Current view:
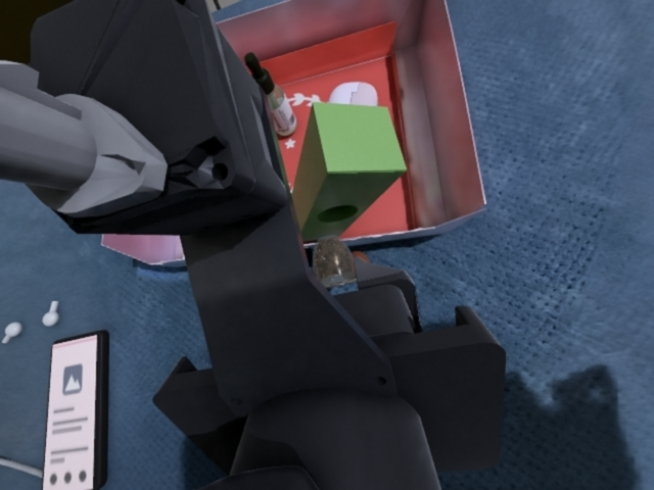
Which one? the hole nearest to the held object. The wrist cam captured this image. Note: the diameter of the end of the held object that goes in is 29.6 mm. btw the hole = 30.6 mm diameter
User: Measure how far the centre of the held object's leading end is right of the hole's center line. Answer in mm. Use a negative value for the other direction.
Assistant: -10.6

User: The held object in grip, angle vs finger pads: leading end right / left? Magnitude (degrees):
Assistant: 0.0°

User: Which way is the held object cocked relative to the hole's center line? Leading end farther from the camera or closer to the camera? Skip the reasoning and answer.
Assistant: Closer

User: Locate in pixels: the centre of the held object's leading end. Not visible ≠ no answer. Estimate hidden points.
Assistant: (327, 237)

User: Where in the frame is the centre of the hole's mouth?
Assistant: (337, 214)

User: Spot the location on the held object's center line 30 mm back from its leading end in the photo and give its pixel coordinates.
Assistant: (336, 278)

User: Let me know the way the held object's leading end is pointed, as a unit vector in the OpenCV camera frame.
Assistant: [-0.22, -0.97, 0.12]

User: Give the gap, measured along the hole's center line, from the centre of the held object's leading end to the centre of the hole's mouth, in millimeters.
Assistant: 15.3 mm

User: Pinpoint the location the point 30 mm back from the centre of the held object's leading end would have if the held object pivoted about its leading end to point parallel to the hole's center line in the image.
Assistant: (335, 278)

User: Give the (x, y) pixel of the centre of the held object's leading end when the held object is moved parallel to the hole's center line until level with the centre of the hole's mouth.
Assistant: (323, 217)

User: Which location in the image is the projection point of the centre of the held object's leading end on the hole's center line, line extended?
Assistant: (341, 234)
